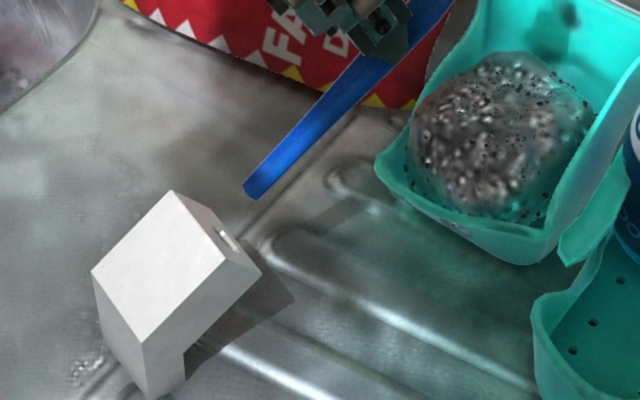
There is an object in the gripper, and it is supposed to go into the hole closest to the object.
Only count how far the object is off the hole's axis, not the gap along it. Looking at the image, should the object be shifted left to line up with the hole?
No
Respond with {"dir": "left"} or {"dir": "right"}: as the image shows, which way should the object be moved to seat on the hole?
{"dir": "right"}
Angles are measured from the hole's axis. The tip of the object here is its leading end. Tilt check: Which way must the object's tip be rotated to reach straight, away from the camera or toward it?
The tip must be rotated 6° toward the camera.
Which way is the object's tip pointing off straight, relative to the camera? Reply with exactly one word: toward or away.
away
